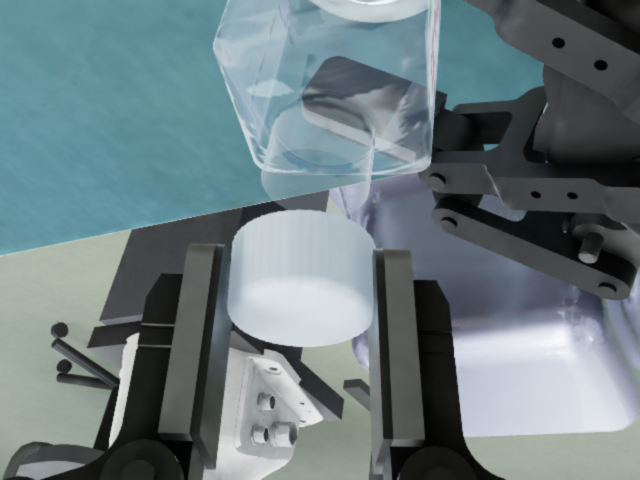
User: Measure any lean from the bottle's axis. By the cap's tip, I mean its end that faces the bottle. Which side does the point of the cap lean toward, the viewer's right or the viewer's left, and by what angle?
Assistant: The viewer's left, 7°
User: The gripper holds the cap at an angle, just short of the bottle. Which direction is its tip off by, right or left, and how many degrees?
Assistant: Left, 7 degrees
